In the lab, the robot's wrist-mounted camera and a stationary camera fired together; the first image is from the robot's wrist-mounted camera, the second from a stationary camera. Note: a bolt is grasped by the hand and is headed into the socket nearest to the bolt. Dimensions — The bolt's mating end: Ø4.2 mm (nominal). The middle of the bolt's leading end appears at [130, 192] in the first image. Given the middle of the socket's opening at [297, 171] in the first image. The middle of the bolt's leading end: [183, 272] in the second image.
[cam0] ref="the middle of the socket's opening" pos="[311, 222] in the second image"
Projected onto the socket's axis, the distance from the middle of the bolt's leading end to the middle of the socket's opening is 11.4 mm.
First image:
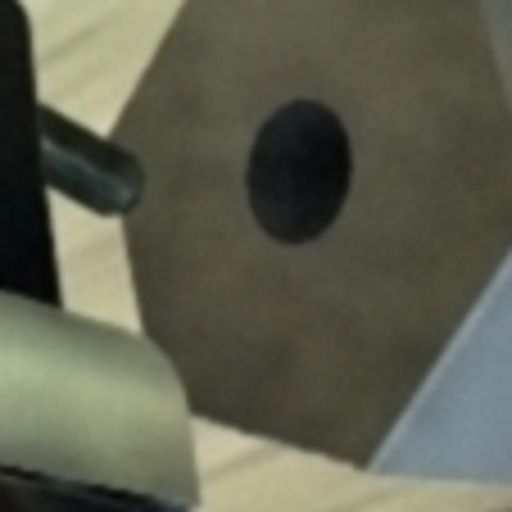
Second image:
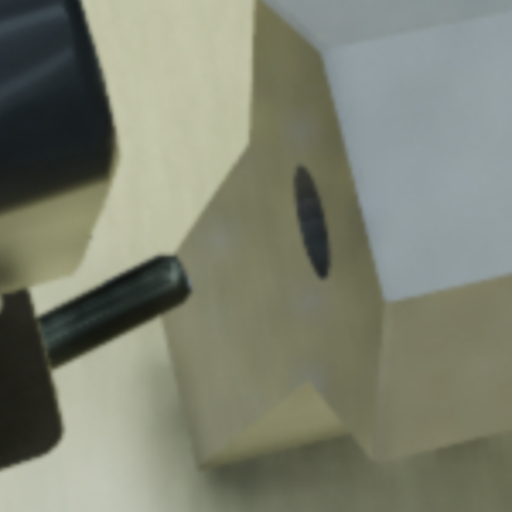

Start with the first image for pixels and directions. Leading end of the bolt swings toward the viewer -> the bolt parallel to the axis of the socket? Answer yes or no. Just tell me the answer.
no
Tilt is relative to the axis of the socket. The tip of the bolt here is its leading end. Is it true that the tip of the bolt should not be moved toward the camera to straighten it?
Yes
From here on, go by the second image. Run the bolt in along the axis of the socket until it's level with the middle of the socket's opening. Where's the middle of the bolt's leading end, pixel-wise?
[325, 240]
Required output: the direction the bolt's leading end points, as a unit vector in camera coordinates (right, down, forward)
[0.89, -0.45, 0.08]
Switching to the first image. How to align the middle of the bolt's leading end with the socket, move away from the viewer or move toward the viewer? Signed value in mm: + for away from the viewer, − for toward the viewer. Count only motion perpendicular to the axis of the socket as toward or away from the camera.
-2.2
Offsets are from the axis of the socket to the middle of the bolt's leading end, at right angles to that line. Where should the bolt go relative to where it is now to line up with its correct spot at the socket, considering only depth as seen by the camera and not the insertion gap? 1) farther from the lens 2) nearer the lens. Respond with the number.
2
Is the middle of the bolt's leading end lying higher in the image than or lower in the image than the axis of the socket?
lower
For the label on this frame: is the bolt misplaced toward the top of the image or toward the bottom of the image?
Bottom
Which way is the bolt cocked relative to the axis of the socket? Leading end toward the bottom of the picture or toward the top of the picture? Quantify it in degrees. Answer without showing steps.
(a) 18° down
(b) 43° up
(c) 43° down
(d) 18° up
a
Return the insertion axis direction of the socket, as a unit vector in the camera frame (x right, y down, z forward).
[0.83, 0.16, 0.54]
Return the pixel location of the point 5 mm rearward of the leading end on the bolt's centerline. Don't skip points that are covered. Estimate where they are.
[64, 156]
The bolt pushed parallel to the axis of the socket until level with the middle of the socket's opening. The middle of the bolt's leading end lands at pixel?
[266, 213]
